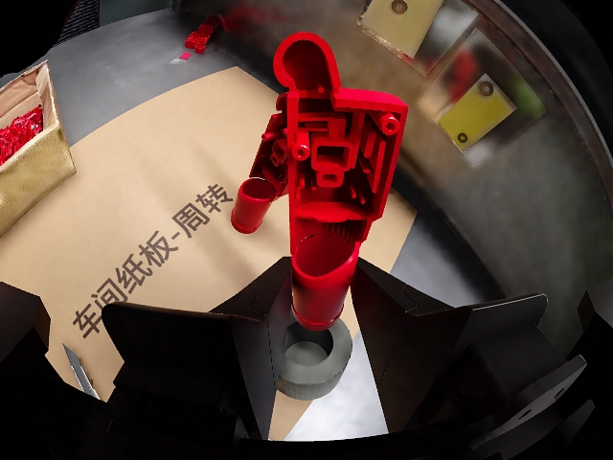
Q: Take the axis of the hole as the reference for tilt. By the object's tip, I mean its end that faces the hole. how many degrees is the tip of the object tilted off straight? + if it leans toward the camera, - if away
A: -7°
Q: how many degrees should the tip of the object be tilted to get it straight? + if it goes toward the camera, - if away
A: +7°
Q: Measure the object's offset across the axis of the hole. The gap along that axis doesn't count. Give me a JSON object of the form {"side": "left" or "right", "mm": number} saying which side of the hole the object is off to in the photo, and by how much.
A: {"side": "right", "mm": 3.7}
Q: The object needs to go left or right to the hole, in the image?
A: Left
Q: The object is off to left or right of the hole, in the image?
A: Right
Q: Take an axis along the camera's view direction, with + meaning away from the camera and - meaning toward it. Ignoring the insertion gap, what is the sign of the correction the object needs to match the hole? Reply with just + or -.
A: -
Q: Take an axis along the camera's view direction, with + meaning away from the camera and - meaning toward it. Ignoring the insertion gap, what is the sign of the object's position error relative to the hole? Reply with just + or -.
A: +
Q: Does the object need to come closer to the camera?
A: Yes.
